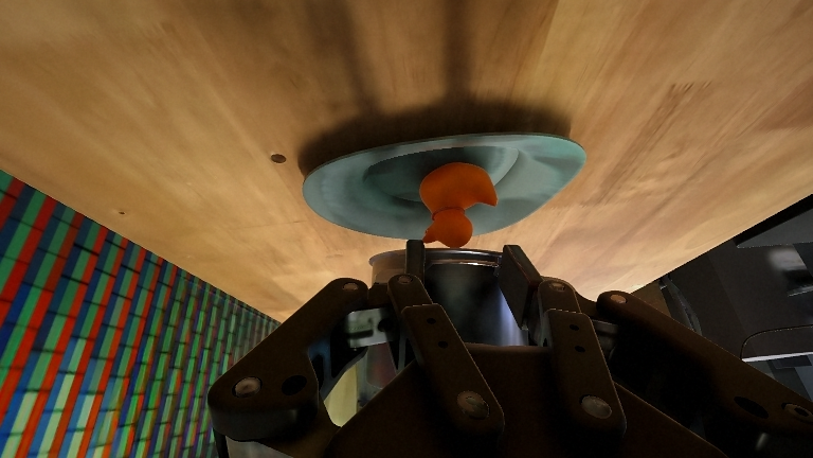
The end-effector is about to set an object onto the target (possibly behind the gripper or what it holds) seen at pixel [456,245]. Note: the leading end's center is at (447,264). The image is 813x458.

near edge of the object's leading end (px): (440,246)
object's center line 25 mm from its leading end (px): (446,305)
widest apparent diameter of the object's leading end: 161 px
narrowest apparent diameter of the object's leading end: 29 px
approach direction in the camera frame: [-0.09, -0.89, 0.44]
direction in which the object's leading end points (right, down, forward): [0.04, -0.96, 0.27]
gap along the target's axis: 11 mm
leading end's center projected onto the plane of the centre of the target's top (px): (444,247)
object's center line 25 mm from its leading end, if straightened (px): (453,304)
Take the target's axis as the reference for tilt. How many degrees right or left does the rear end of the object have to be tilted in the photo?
9° right.
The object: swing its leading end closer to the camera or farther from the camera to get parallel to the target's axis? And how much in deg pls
farther, 9 degrees
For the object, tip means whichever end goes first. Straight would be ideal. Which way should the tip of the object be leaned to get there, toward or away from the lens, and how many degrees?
Away from the lens, 9°
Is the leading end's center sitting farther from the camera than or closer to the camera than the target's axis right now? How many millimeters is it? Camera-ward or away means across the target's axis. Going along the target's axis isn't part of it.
farther, 1 mm
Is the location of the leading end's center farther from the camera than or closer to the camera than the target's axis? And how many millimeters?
farther, 1 mm
